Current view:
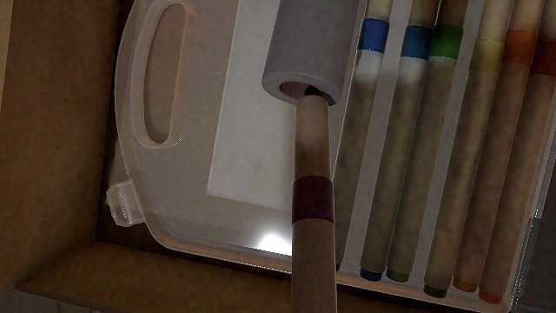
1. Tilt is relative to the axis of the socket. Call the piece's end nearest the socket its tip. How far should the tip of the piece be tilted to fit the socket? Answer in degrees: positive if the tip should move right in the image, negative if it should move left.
+10°
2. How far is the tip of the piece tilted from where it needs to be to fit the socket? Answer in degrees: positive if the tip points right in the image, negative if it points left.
-10°
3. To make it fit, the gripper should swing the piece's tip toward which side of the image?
Right
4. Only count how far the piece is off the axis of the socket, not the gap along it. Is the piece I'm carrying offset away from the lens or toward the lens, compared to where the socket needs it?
It's offset toward the lens.
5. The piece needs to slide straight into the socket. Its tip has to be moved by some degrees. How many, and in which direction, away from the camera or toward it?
16 degrees, toward the camera.
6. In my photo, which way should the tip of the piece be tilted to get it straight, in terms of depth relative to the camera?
Toward the camera
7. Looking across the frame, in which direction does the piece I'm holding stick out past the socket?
To the right.
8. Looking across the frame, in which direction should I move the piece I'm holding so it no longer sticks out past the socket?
To the left.
